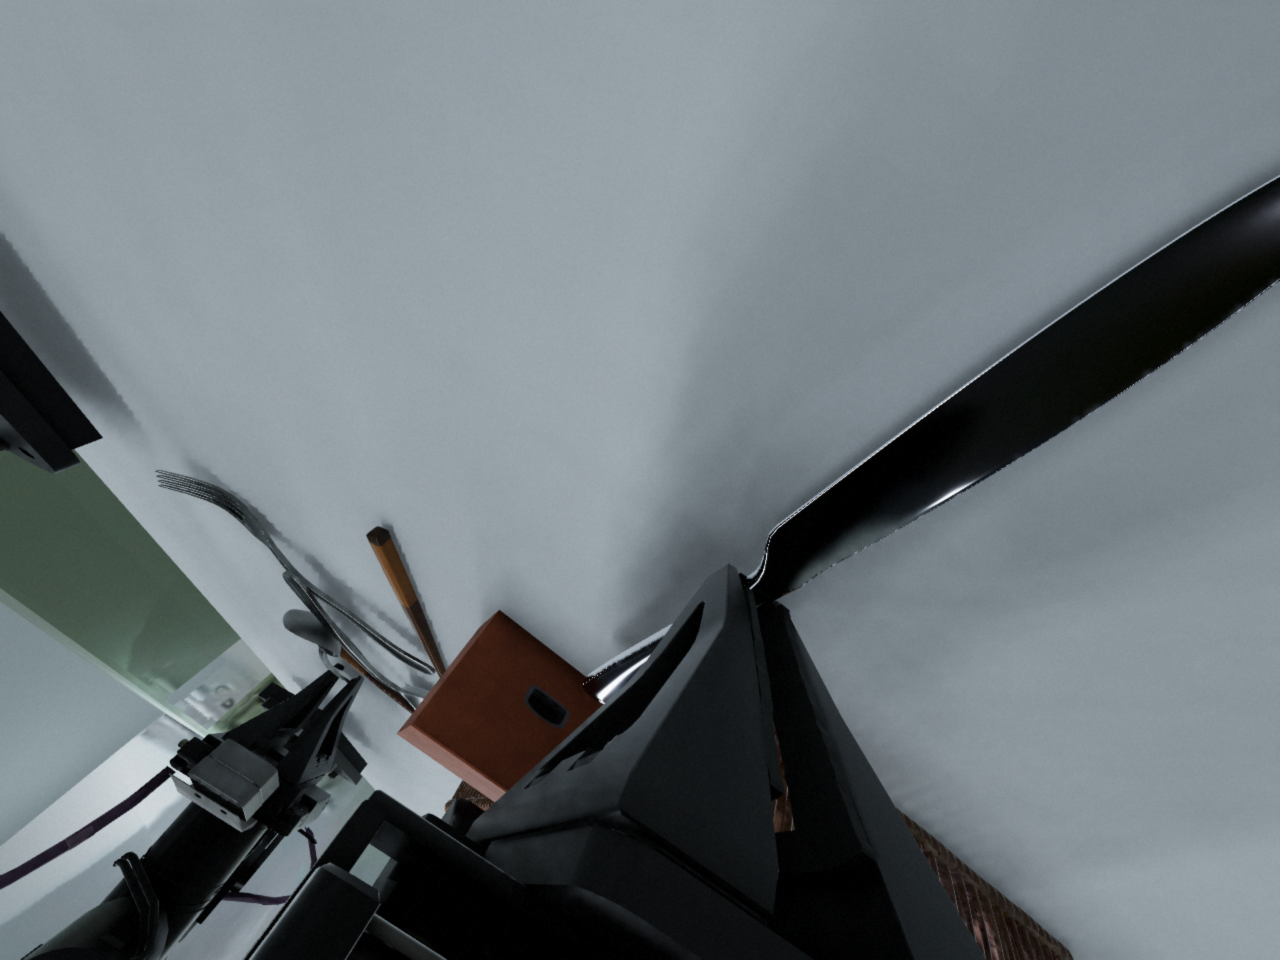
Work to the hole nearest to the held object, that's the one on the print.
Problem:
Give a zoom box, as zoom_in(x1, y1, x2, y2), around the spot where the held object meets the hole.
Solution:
zoom_in(500, 630, 690, 820)
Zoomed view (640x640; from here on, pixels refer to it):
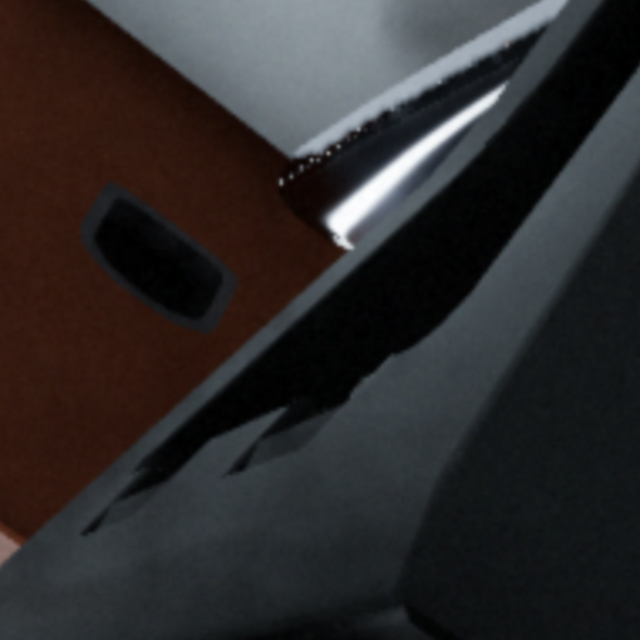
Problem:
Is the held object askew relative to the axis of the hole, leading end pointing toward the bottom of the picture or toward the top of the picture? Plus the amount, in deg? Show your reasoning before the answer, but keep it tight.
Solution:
Leading end at (315,219)
30 mm back along its center line: (432,143)
If it were straight, that would be at (445,174)
The difference has a component of 33.7 px toward the top of the picture
At about 9.62 px/mm, that's 33.7 / 9.62 = 3.5 mm
Its tail end leans asin(3.5 / 30) = 7° that way, so its leading end points toward the bottom of the picture
Answer: 7° down
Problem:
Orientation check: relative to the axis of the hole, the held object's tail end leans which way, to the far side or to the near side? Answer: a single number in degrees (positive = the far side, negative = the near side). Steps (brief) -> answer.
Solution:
Leading end at (315,219)
30 mm back along its center line: (432,143)
If it were straight, that would be at (445,174)
The difference has a component of 3.3 px to the near side
At about 7.32 px/mm, that's 3.3 / 7.32 = 0.5 mm
Its tail end leans asin(0.5 / 30) = 1° that way, so its leading end points to the far side
Answer: -1
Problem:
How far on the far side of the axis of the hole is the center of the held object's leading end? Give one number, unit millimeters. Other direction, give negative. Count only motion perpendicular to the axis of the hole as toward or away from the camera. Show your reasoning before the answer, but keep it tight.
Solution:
Leading end at (315,219), hole at (157,261)
Gap along the axis ≈ 36.4 mm
Pushed straight in, it lands at (190,263)
Its miss has a component of 32.5 px to the far side
Scale that way ≈ 6.72 px/mm
Offset = 32.5 / 6.72 = 4.8 mm
Answer: 4.8
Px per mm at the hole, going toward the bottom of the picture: 7.8
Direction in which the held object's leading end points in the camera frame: [-0.51, 0.60, 0.62]
